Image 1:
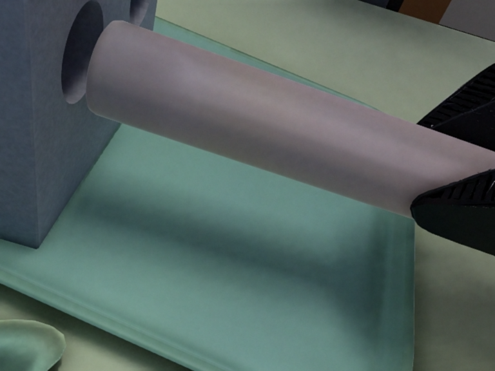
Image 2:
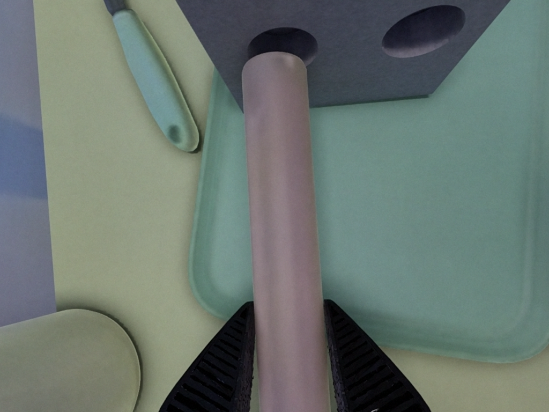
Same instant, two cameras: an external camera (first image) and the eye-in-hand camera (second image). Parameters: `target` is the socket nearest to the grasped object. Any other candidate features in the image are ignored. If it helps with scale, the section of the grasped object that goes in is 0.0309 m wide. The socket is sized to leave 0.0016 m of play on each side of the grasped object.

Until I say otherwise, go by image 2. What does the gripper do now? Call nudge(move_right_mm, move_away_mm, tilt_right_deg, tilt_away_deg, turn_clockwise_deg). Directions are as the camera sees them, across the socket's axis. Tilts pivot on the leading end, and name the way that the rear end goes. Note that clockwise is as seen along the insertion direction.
nudge(4.5, 0.0, -1, -1, 0)
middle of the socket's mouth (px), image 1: (83, 53)
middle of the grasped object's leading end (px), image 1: (101, 65)
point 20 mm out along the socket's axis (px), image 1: (143, 72)
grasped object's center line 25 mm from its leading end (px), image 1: (176, 91)
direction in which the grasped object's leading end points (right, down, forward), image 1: [-0.95, -0.31, -0.09]
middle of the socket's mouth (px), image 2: (282, 53)
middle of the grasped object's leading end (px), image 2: (273, 68)
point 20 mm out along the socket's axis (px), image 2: (284, 93)
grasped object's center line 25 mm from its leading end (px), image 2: (277, 120)
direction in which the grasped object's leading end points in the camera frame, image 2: [-0.06, -1.00, 0.08]
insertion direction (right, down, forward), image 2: [-0.05, -0.99, 0.10]
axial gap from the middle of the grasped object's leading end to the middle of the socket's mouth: 7 mm
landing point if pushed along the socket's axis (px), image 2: (273, 53)
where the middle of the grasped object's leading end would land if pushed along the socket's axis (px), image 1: (78, 58)
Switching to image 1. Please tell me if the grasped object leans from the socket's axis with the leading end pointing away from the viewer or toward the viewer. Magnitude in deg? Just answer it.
1.2° toward
